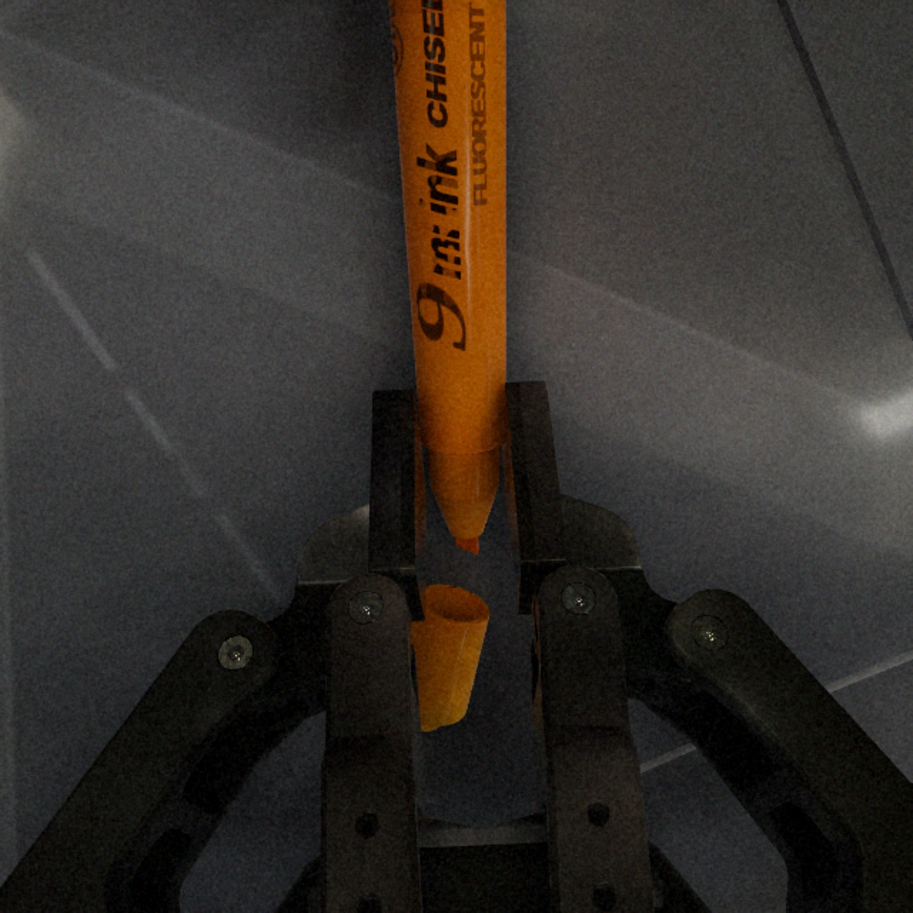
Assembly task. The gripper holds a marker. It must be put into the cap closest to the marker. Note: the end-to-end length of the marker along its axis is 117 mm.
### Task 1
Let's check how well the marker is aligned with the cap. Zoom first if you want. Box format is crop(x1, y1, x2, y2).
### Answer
crop(340, 330, 650, 640)
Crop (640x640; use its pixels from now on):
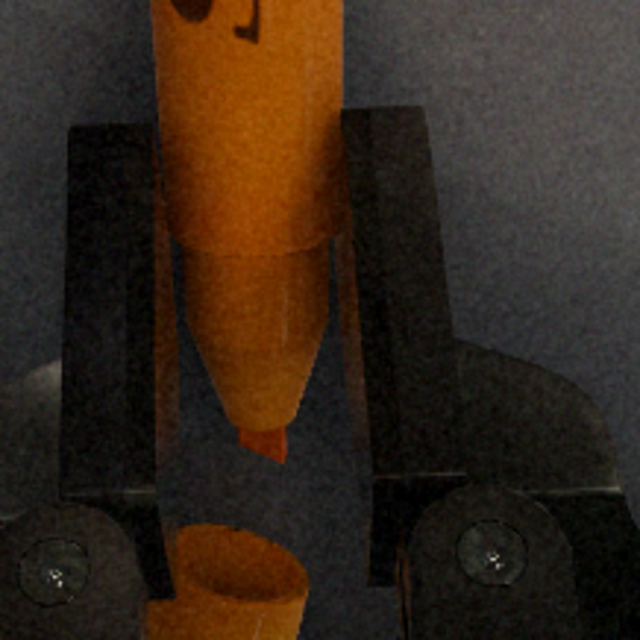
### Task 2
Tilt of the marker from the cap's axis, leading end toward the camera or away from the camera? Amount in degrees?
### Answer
8 degrees away
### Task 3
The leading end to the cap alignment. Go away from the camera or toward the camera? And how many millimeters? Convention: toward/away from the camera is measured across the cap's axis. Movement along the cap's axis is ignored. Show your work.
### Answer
Leading end at (268, 458), cap at (235, 563)
Gap along the axis ≈ 11.6 mm
Pushed straight in, it lands at (240, 556)
Its miss has a component of 8.5 px away from the camera
Scale that way ≈ 4.69 px/mm
Offset = 8.5 / 4.69 = 1.8 mm
=> 1.8 mm toward
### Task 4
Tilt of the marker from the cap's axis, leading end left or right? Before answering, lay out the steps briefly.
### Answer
Leading end at (268, 458)
30 mm back along its center line: (259, 184)
If it were straight, that would be at (345, 183)
The difference has a component of 82.3 px left
At about 10.53 px/mm, that's 82.3 / 10.53 = 7.8 mm
Its back end leans asin(7.8 / 30) = 15° that way, so its leading end points right
=> right
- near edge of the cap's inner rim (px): (225, 596)
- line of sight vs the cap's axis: 61 degrees
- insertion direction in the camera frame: [-0.24, 0.92, 0.31]
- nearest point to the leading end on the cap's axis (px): (262, 464)
